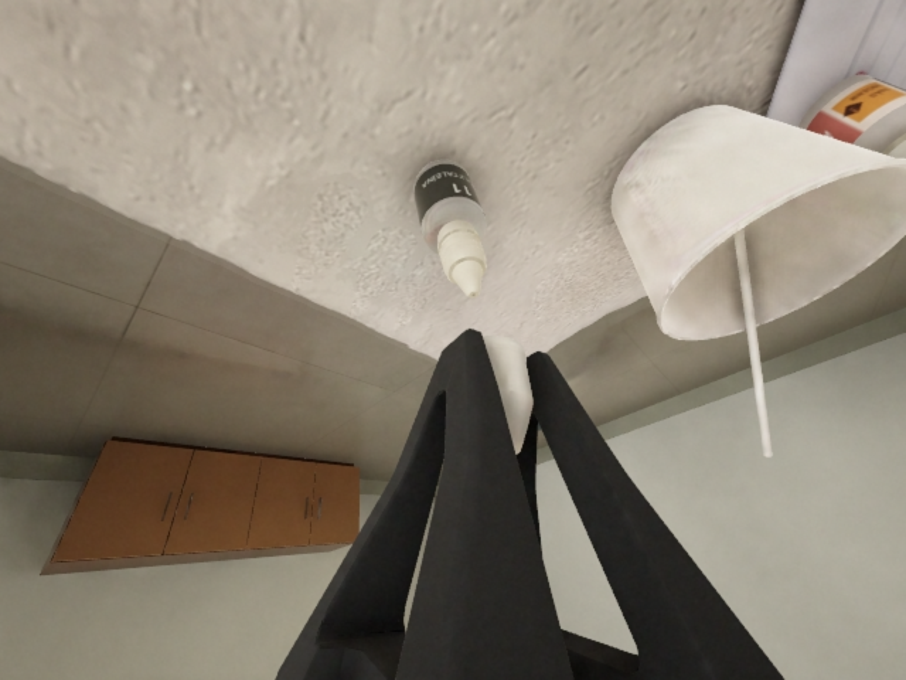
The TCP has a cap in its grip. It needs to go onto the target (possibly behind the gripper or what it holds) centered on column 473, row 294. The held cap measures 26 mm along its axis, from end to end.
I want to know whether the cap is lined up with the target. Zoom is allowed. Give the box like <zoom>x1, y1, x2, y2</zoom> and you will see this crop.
<zoom>440, 260, 590, 410</zoom>
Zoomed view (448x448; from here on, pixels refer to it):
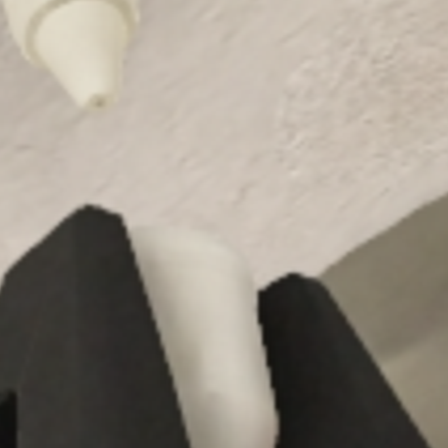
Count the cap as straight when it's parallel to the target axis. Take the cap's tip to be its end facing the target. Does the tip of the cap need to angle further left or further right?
Further left
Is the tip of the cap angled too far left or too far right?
Too far right
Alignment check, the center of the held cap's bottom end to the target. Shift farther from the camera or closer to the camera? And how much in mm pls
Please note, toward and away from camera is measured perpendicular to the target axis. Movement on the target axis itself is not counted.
5.4 mm closer
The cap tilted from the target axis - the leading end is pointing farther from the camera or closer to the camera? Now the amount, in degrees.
0°
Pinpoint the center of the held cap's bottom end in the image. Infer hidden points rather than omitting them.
(143, 287)
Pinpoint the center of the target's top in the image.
(99, 102)
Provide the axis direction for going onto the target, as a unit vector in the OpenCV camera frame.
[-0.15, -0.80, 0.58]
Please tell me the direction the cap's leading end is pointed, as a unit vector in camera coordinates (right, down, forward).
[-0.05, -0.82, 0.56]
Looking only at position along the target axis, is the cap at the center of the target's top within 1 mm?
no
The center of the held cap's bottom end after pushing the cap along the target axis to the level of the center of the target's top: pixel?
(105, 139)
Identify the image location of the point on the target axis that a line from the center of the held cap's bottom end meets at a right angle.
(139, 254)
